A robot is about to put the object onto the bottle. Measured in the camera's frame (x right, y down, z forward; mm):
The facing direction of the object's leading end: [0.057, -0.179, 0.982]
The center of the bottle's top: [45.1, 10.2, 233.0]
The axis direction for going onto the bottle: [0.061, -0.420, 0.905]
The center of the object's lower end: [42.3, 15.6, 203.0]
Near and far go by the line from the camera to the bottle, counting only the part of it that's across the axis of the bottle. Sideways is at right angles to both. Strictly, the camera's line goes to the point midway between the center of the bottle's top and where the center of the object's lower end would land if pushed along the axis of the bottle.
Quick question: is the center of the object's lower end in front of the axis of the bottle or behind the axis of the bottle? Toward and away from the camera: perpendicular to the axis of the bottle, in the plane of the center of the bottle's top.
In front
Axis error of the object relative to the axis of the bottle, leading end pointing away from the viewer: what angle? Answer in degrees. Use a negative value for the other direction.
14
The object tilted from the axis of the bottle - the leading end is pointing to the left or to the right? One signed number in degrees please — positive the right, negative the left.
-4
